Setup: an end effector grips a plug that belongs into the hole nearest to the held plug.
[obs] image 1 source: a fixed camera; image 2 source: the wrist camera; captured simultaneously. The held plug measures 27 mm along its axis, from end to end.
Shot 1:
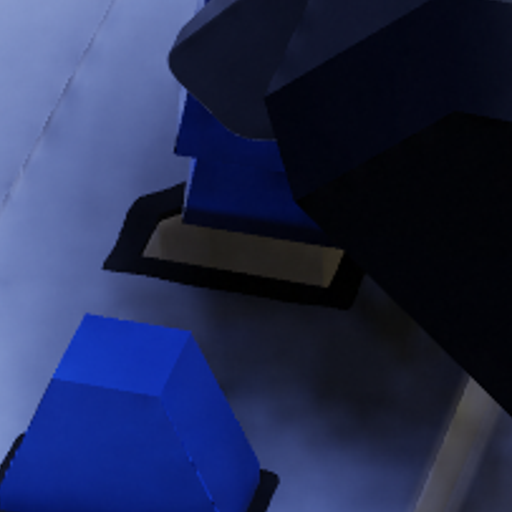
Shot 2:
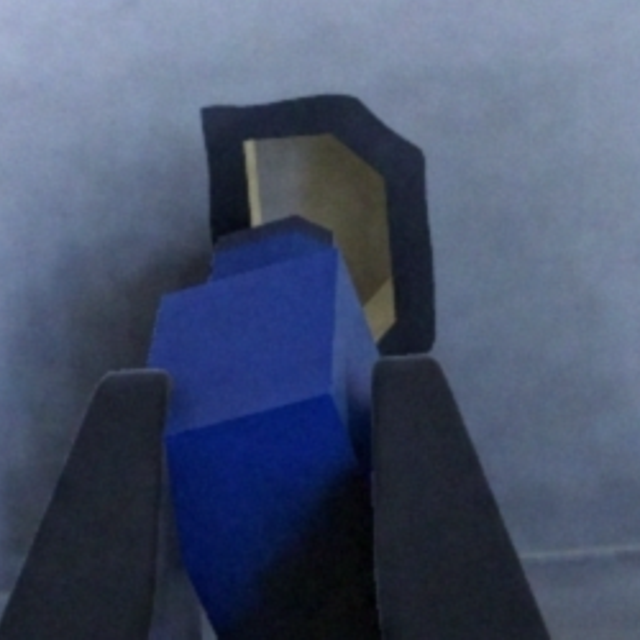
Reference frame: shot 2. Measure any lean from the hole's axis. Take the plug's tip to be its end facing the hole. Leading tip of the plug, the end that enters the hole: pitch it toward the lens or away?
Away

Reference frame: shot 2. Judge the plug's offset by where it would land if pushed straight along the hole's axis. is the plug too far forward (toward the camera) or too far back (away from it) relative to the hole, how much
too far back, 3 mm

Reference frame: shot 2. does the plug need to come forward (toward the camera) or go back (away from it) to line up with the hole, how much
forward, 3 mm

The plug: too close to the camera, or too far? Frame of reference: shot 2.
Too far
